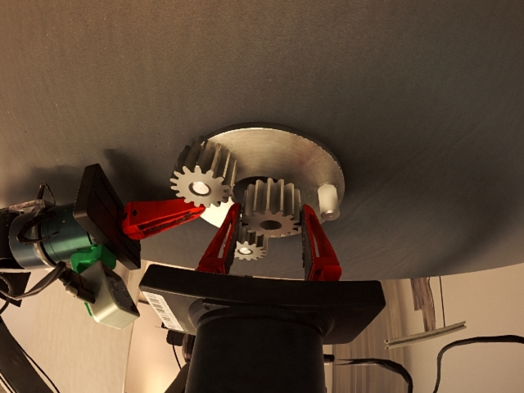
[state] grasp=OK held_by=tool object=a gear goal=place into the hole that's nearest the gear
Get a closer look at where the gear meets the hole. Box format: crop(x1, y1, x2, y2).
crop(190, 120, 340, 270)
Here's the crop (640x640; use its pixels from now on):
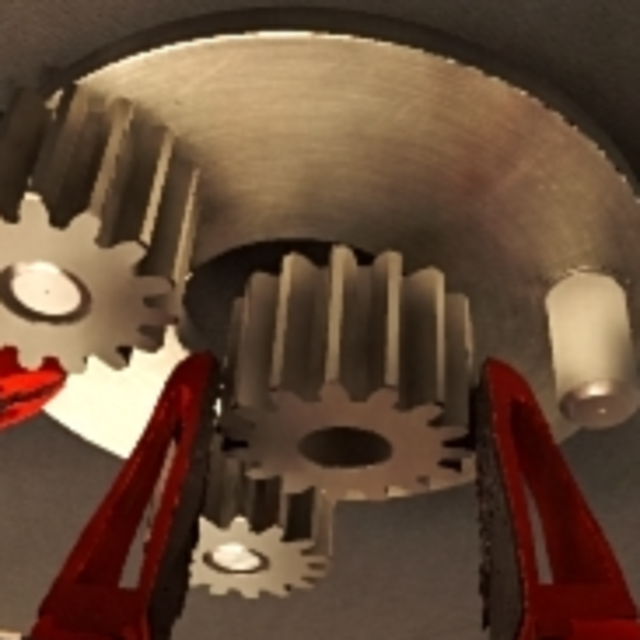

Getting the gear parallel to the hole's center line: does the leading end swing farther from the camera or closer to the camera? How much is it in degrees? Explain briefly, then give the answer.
Leading end at (352, 320)
20 mm back along its center line: (347, 419)
If it were straight, that would be at (348, 414)
The difference has a component of 5.0 px farther from the camera
At about 3.33 px/mm, that's 5.0 / 3.33 = 1.5 mm
Its tail end leans asin(1.5 / 20) = 4° that way, so its leading end points closer to the camera
Answer: farther, 4°

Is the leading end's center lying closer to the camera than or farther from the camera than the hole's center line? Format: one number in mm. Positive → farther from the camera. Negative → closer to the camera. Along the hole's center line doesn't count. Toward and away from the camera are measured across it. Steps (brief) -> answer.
Leading end at (352, 320), hole at (304, 330)
Gap along the axis ≈ 8.6 mm
Pushed straight in, it lands at (354, 283)
Its miss has a component of 49.5 px closer to the camera
Scale that way ≈ 3.39 px/mm
Offset = 49.5 / 3.39 = 14.6 mm
Answer: -14.6

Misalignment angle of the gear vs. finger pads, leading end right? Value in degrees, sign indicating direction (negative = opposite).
0
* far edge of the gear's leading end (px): (346, 382)
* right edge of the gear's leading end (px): (471, 328)
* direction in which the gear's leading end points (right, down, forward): [0.07, -0.82, 0.56]
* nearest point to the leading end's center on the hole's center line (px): (301, 366)
